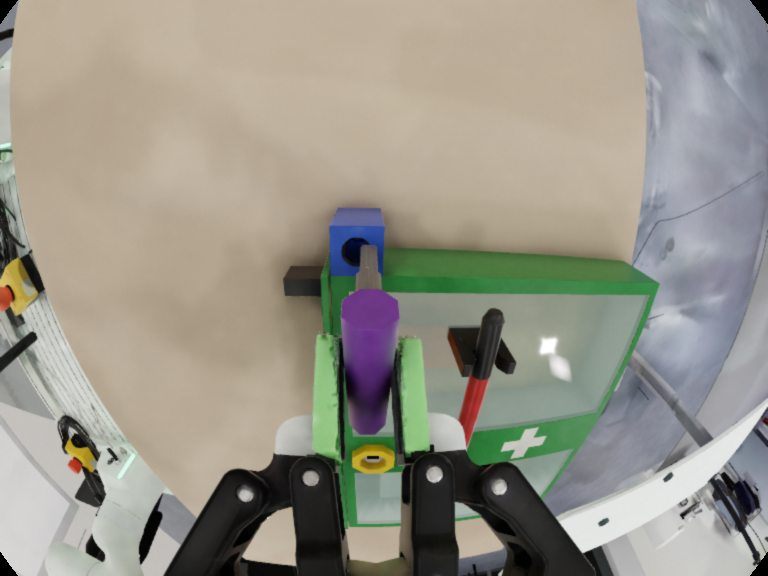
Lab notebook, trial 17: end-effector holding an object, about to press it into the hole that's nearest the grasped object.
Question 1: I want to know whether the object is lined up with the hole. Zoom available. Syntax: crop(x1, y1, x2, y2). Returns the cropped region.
crop(320, 210, 420, 310)
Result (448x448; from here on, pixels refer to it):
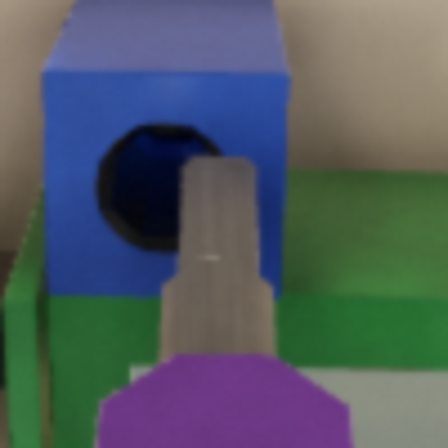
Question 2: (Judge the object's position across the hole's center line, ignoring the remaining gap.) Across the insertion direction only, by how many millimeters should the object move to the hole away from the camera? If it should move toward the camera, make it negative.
+3 mm
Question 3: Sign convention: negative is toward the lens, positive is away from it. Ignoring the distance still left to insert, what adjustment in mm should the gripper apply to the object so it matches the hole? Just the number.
3
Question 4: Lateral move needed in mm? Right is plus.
-6 mm
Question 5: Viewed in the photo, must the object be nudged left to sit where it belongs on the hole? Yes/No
Yes
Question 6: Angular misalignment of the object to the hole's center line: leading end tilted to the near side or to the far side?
near side
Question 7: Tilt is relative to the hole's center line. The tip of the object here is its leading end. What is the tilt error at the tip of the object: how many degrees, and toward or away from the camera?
17° toward the camera
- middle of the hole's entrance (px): (164, 189)
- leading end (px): (218, 177)
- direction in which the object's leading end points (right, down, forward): [-0.03, -0.67, 0.74]
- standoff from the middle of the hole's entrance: 4 mm
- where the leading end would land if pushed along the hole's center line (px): (218, 166)
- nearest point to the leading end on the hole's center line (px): (163, 201)
